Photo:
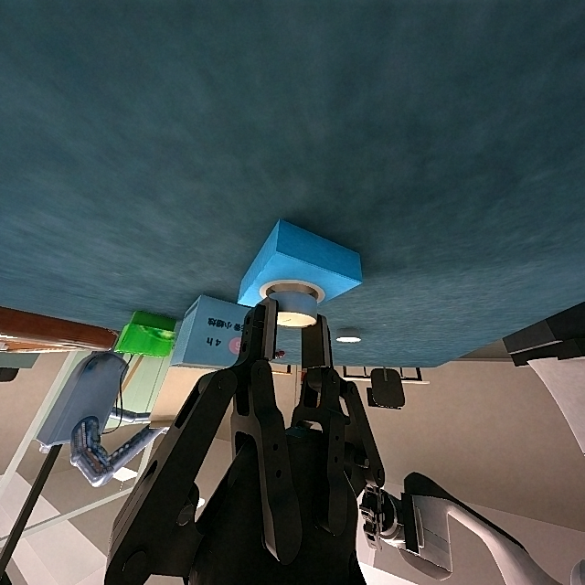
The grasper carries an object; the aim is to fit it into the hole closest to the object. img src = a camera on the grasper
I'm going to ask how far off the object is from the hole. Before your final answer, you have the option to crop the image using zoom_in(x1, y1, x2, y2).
zoom_in(250, 260, 350, 360)
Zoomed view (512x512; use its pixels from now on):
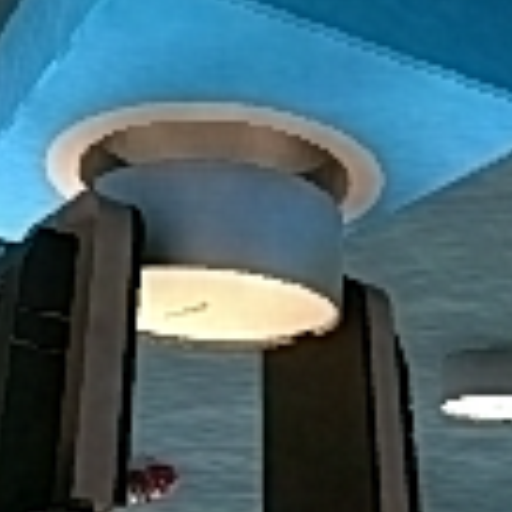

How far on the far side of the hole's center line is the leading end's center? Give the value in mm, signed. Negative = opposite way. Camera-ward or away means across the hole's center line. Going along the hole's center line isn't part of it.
2

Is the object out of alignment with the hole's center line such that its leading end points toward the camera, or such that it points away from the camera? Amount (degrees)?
0°
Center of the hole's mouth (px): (213, 182)
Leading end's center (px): (211, 213)
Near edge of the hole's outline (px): (217, 119)
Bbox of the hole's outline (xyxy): [78, 119, 349, 232]
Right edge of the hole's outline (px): (349, 191)
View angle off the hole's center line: 66°
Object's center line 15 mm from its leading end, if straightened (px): (205, 312)
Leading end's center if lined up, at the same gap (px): (211, 208)
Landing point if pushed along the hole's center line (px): (213, 188)
